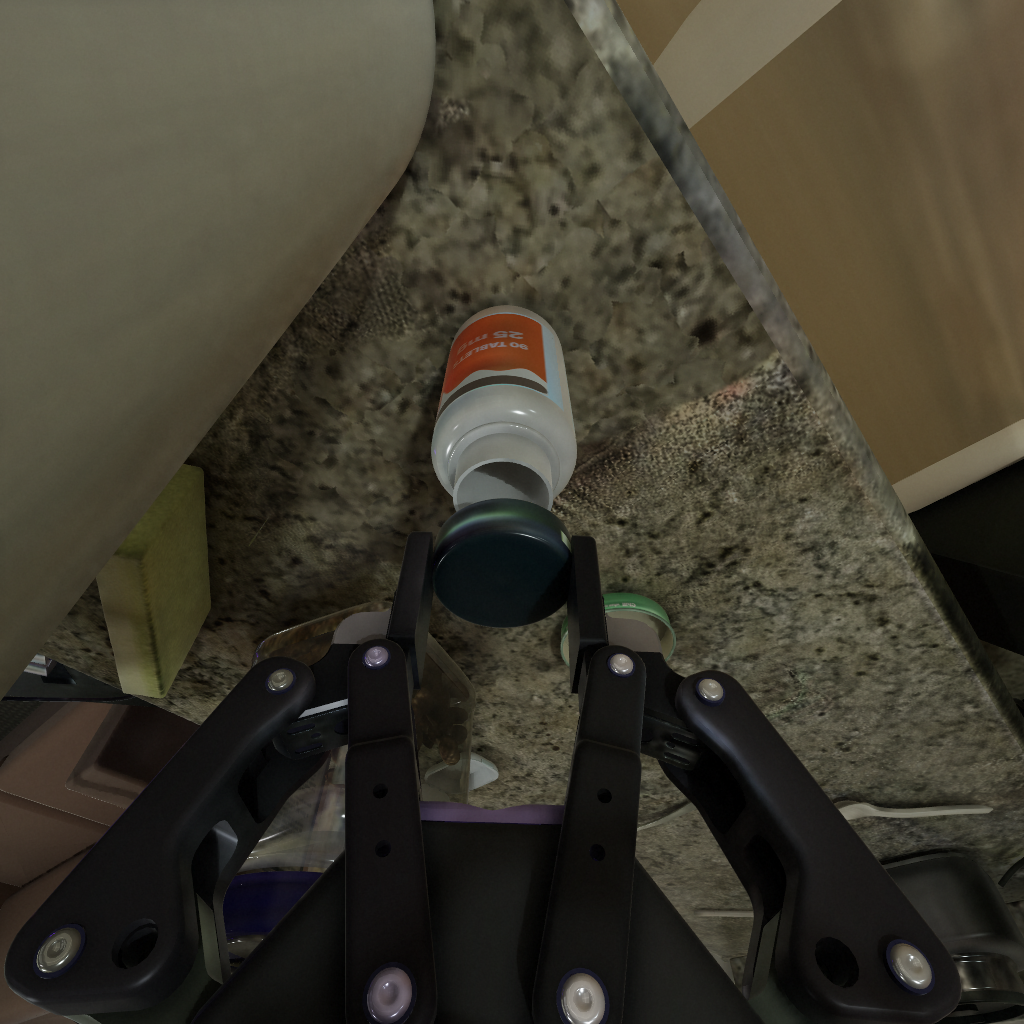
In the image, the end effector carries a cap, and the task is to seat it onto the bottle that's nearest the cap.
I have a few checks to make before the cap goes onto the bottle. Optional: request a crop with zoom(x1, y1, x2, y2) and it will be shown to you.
zoom(380, 430, 620, 670)
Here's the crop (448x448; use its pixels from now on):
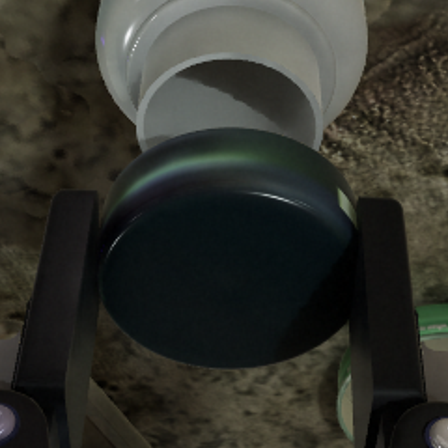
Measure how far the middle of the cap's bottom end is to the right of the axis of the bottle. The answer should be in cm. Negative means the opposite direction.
0.05
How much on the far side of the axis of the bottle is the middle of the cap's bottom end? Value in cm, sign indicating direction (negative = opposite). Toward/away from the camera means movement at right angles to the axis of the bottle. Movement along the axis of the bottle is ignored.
0.36
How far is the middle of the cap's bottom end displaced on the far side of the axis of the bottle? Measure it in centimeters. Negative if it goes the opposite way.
0.36
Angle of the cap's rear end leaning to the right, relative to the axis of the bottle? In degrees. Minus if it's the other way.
1
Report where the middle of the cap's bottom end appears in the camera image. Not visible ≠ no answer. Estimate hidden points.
[230, 225]
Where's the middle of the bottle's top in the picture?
[229, 130]
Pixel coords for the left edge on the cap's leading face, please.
[102, 223]
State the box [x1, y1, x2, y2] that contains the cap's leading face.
[102, 125, 358, 310]
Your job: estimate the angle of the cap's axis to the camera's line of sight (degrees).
44
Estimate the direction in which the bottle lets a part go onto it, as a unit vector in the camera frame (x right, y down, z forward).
[0.00, -0.64, 0.77]
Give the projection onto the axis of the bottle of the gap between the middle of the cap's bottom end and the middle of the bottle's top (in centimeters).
1.94
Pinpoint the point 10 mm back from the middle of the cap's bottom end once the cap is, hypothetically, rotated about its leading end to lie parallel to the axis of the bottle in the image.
[229, 270]
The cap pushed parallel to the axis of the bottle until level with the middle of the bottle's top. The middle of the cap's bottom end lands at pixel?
[232, 147]
